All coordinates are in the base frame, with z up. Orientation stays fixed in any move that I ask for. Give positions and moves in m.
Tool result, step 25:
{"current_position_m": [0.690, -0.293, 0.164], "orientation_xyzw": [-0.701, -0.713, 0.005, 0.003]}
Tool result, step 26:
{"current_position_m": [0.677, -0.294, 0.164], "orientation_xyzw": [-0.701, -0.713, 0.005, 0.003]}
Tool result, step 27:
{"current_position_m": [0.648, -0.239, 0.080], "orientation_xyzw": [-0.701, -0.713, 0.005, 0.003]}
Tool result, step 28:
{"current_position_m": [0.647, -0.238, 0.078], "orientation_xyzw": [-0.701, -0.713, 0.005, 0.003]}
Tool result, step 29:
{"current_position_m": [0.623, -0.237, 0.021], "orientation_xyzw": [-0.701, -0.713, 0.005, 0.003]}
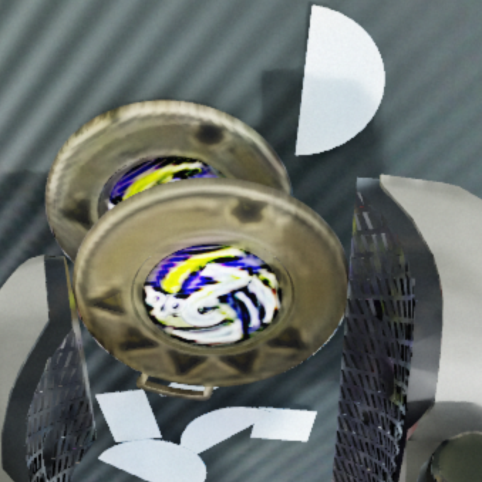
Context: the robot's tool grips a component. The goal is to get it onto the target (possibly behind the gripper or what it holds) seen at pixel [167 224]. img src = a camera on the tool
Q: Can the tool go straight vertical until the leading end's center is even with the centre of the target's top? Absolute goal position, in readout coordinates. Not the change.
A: [0.623, -0.237, 0.002]
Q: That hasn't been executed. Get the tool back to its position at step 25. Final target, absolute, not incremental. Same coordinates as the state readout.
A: [0.690, -0.293, 0.164]
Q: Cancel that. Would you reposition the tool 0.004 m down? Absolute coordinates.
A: [0.623, -0.237, 0.017]
